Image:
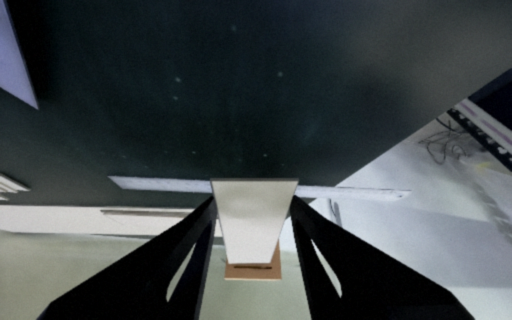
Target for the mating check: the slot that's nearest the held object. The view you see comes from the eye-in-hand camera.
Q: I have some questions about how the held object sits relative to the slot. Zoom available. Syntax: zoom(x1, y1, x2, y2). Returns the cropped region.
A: zoom(190, 180, 320, 310)
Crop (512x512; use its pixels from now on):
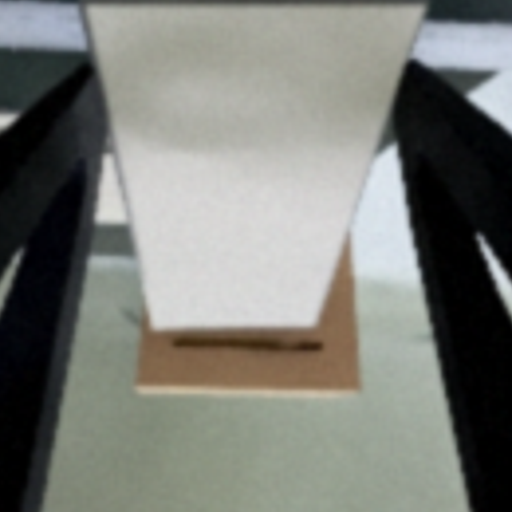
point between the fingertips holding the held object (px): (250, 89)
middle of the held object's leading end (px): (234, 325)

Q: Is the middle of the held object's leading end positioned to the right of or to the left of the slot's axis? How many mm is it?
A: left, 8 mm

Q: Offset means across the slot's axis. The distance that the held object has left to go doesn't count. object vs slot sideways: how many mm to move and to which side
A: 8 mm, right
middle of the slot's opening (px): (248, 343)
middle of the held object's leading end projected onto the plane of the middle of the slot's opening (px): (227, 335)

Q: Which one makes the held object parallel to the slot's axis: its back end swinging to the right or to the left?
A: right

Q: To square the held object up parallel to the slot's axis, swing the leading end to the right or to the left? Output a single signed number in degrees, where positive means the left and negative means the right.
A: 4
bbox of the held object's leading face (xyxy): [152, 320, 315, 329]
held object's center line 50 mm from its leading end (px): (238, 269)
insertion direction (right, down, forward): [-0.11, 0.60, 0.79]
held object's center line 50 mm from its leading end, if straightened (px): (249, 302)

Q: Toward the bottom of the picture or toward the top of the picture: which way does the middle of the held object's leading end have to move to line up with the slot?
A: down

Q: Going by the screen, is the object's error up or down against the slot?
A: The error is up on the screen.

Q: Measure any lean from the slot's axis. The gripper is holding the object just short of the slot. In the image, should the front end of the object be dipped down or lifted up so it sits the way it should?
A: up
